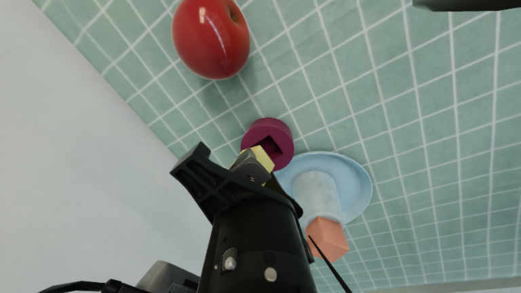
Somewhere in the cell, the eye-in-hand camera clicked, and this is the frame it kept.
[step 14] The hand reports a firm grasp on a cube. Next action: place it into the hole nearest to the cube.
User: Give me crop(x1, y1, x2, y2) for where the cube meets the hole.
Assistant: crop(210, 110, 310, 210)
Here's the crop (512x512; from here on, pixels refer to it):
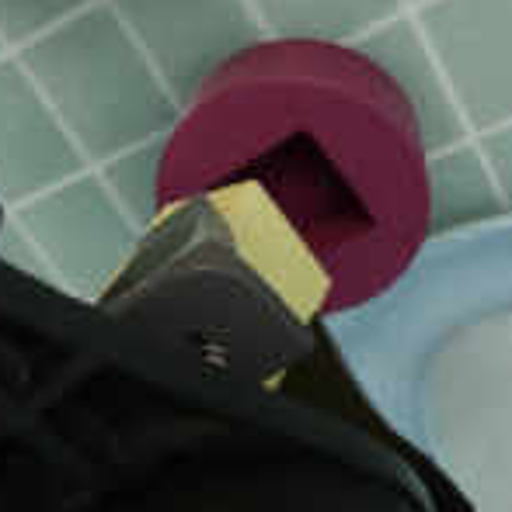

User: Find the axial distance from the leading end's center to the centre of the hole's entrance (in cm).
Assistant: 3.1 cm

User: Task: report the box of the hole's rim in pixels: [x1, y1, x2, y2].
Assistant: [201, 126, 379, 280]

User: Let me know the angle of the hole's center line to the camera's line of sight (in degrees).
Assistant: 30 degrees

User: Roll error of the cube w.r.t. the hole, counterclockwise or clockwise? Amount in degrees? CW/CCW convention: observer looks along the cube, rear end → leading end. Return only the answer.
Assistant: clockwise, 3 degrees

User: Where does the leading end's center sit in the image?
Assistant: (246, 244)

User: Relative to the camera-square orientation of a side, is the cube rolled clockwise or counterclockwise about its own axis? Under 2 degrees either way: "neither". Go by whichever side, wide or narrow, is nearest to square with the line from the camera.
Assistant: clockwise

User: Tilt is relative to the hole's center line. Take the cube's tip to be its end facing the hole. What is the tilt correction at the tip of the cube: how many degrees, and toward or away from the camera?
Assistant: 19° away from the camera

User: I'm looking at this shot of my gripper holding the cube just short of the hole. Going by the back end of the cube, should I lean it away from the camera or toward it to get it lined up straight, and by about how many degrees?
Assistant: Toward the camera, 19°

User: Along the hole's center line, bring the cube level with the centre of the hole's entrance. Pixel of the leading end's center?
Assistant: (260, 187)

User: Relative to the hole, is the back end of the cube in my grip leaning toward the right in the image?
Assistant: No

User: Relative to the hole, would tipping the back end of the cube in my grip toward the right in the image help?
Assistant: Yes

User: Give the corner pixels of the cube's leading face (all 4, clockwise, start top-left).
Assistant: (162, 206), (255, 178), (334, 284), (238, 299)

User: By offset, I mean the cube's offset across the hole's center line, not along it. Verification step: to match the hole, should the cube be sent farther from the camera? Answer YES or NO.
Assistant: YES

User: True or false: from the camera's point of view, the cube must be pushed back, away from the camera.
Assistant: True

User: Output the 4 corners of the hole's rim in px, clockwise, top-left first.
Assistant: (201, 191), (304, 126), (379, 223), (277, 280)

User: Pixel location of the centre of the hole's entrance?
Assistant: (290, 207)
